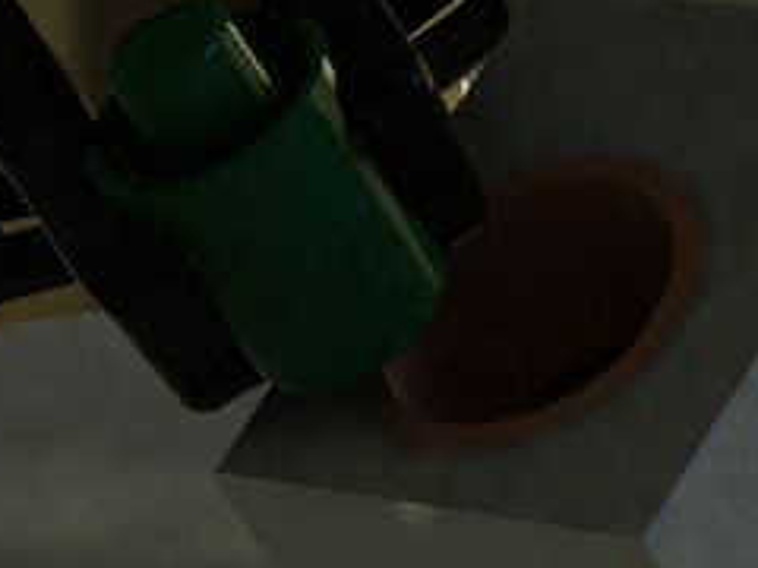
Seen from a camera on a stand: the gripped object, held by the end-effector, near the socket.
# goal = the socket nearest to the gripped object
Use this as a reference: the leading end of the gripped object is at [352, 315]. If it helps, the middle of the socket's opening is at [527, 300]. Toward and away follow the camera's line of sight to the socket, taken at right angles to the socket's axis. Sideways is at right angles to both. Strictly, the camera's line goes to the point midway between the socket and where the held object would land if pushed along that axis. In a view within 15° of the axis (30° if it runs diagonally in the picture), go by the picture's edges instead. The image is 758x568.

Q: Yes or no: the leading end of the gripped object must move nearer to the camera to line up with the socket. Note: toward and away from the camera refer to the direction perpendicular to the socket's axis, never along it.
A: yes
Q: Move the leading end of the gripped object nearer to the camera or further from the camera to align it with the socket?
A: nearer
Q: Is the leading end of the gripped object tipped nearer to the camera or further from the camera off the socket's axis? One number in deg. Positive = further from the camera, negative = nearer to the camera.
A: -4.3
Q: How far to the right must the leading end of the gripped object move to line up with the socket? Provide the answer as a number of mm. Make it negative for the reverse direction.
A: 11.0
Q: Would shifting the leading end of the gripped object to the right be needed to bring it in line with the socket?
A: yes
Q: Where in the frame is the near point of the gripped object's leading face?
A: [386, 366]
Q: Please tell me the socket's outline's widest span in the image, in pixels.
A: 324 px
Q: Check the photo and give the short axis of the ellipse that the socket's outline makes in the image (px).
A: 199 px
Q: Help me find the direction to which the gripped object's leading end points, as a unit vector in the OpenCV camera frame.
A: [0.46, 0.68, 0.57]
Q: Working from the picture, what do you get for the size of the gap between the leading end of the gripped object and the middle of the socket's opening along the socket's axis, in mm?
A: 3.0 mm
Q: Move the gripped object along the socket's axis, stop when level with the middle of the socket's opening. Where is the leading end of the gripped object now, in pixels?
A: [370, 342]
